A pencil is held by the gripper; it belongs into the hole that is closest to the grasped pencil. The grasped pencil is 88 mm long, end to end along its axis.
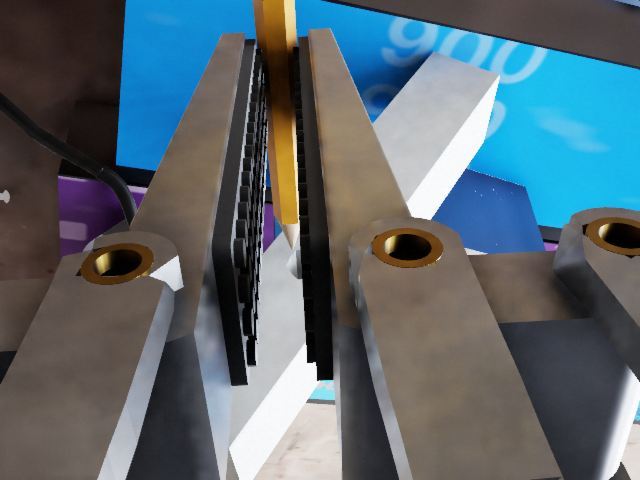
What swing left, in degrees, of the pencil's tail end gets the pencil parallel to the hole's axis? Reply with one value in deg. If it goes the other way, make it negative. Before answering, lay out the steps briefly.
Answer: Leading end at (292, 248)
50 mm back along its center line: (279, 76)
If it were straight, that would be at (280, 94)
The difference has a component of 0.2 px right
At about 5.12 px/mm, that's 0.2 / 5.12 = 0.0 mm
Its tail end leans asin(0.0 / 50) = 0° that way
Answer: 0

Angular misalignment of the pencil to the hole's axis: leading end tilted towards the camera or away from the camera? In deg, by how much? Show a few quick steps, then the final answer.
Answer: If it were straight, the pencil would be seen about 37° from end-on
It's seen about 43° from end-on
Its tail end leans 43 - 37 = 6° away from the camera, so its leading end points towards the camera
Answer: Towards, 6 degrees

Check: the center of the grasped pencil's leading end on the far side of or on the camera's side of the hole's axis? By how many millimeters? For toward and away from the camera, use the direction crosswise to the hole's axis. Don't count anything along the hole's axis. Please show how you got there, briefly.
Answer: Leading end at (292, 248), hole at (306, 264)
Gap along the axis ≈ 2.1 mm
Pushed straight in, it lands at (292, 253)
Its miss has a component of 11.4 px away from the camera
Scale that way ≈ 3.21 px/mm
Offset = 11.4 / 3.21 = 3.6 mm
Answer: Far side, 3.6 mm

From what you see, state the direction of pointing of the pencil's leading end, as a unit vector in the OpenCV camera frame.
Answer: [0.02, 0.69, 0.72]

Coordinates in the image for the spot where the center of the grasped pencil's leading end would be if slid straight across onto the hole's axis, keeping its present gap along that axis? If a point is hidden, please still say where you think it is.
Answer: (306, 259)
